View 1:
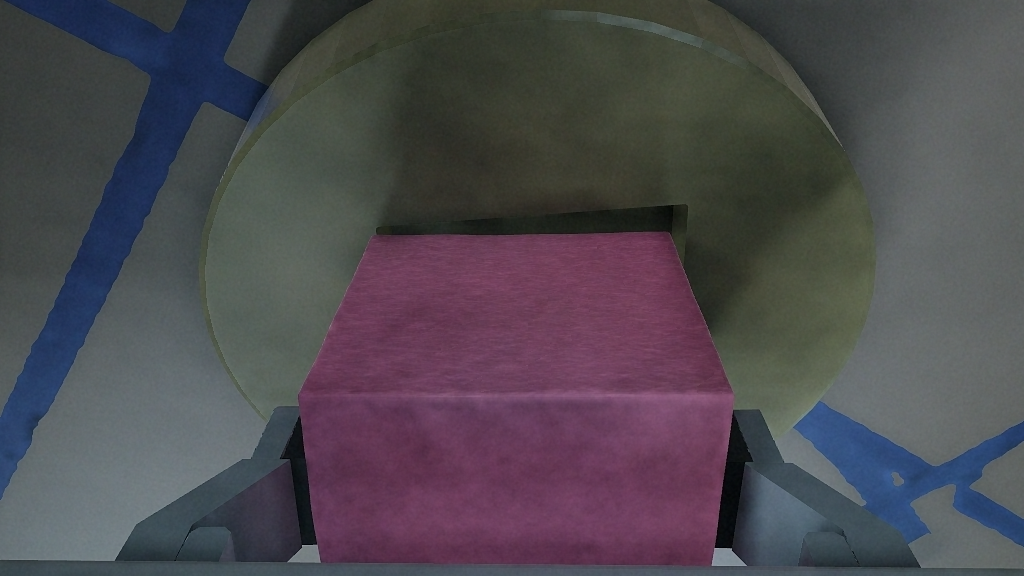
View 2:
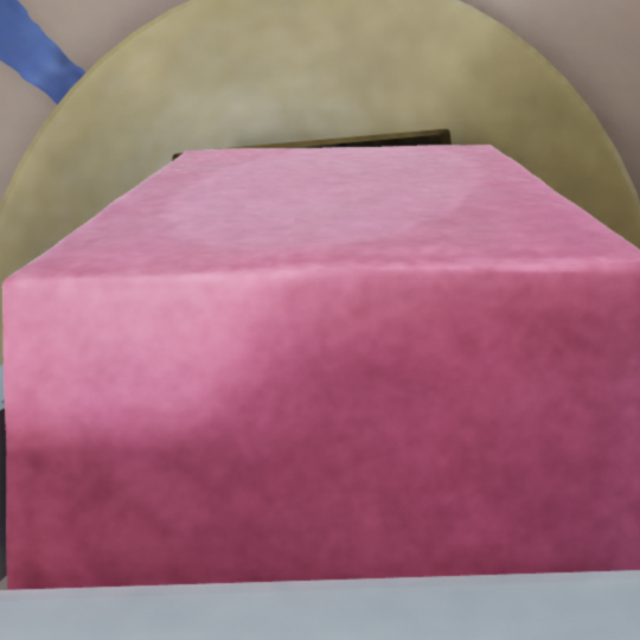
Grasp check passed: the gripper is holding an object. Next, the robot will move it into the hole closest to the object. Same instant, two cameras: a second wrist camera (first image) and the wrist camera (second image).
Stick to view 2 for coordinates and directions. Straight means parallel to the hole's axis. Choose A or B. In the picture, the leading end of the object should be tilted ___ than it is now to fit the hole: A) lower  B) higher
A

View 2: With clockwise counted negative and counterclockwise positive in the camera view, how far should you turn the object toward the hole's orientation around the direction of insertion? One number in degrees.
+4.0°

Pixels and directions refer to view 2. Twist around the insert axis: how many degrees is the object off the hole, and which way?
4.0°, clockwise

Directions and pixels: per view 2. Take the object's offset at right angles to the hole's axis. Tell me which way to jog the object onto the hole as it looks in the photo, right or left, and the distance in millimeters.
Left, 4.2 millimeters
